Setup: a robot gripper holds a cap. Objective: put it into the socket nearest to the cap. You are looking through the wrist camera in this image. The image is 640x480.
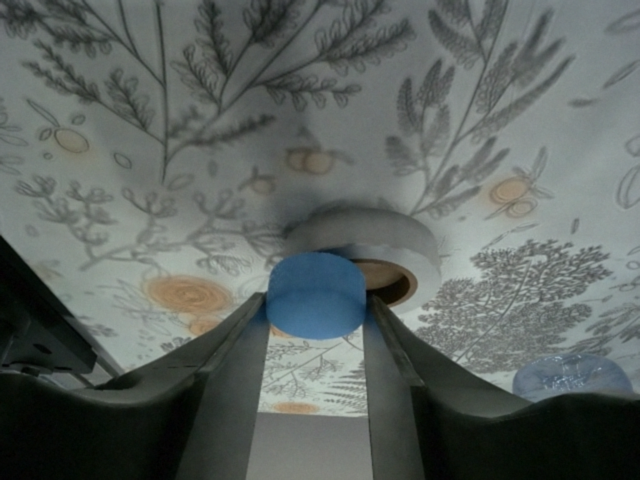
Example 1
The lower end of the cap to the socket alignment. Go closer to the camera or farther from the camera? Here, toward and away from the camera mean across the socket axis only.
farther

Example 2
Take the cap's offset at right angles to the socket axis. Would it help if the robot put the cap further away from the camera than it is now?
Yes

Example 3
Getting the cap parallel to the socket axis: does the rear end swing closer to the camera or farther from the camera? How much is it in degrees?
7° farther

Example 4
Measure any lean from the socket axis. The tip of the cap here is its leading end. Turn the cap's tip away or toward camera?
toward

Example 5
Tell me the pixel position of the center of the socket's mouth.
(360, 288)

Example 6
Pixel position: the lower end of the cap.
(317, 281)

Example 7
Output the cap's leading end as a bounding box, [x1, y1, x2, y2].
[269, 251, 365, 307]

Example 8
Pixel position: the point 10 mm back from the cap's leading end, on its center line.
(315, 306)

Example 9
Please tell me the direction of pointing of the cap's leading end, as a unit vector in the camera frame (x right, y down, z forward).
[0.04, -0.76, 0.65]

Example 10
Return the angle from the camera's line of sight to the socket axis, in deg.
62

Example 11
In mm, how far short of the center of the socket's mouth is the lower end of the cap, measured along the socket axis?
4.1 mm

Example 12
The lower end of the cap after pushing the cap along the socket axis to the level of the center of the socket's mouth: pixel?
(317, 271)
